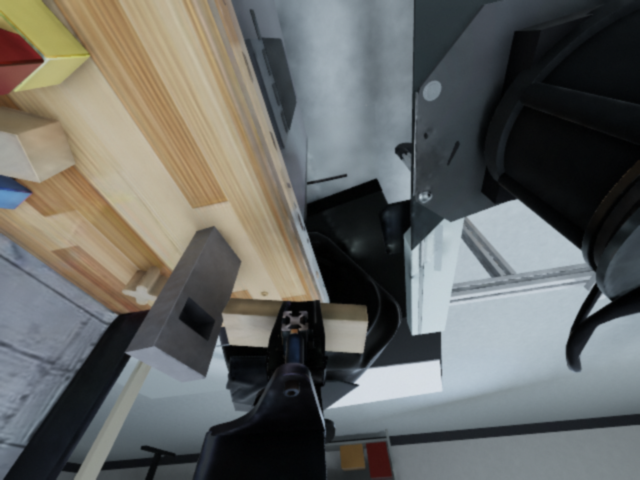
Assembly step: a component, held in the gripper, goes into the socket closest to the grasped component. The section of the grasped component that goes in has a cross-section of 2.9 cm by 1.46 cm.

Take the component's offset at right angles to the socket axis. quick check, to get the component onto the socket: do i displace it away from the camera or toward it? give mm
toward the camera, 2.2 mm
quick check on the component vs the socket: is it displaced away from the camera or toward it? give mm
away from the camera, 2.2 mm
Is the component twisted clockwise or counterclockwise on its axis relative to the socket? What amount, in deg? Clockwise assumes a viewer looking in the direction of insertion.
Clockwise, 13°
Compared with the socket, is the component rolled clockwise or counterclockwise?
Clockwise
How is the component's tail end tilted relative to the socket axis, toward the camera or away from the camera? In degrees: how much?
Away, 10°
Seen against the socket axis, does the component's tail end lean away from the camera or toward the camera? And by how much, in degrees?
Away, 10°
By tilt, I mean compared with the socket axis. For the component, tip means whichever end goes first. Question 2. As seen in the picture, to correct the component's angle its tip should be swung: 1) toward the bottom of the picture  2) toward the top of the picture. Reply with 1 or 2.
1
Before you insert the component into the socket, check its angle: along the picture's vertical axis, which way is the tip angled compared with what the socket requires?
Up
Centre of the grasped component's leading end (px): x=229, y=321
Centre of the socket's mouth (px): x=198, y=319
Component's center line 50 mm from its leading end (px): x=304, y=327
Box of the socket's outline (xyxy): [178, 296, 215, 341]
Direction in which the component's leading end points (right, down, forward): [-1.00, -0.05, 0.07]
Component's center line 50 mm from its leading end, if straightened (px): x=300, y=306
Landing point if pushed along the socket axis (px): x=201, y=327
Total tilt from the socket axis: 18°
